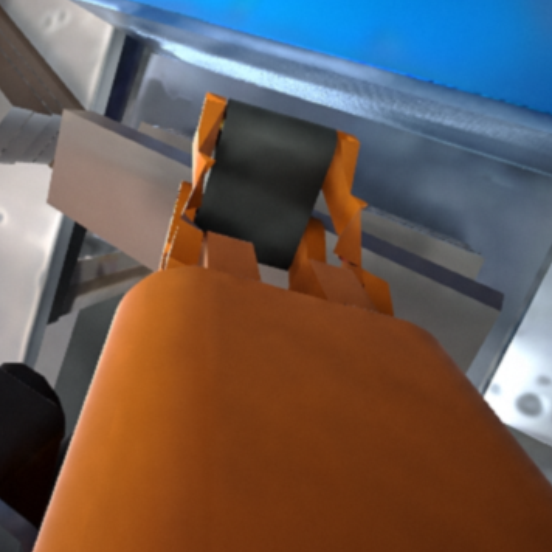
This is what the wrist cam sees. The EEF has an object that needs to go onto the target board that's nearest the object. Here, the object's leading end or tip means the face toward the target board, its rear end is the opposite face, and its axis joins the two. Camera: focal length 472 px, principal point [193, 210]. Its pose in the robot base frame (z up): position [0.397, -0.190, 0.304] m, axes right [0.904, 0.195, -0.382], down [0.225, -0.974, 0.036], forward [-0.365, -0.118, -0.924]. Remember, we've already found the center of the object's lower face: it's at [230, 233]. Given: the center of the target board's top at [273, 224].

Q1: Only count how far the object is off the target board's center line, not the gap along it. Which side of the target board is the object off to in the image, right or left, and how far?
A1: Left, 4.8 mm
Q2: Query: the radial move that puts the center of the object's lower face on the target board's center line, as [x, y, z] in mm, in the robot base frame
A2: [4.5, 1.7, 0.0]
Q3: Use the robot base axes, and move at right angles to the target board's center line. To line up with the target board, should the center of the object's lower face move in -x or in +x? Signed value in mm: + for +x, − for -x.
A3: +4.5
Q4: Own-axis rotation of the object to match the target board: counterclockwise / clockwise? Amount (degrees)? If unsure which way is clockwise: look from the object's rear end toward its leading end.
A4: 0 degrees
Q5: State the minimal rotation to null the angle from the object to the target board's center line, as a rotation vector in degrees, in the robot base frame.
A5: [-8, 12, 0]
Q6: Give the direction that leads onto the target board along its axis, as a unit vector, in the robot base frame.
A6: [0.00, 0.00, -1.00]
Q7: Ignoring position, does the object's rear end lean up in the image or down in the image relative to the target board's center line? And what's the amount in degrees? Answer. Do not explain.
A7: 5 degrees down
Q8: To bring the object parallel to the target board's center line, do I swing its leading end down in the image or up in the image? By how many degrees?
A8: 5 degrees down
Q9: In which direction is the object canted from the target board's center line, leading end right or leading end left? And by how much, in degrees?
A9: 13 degrees right
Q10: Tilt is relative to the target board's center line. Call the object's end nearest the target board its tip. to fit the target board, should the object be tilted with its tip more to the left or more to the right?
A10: left
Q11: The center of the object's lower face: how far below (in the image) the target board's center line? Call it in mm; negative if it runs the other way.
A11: +0.7
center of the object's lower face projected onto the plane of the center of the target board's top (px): [263, 225]
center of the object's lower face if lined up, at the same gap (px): [242, 232]
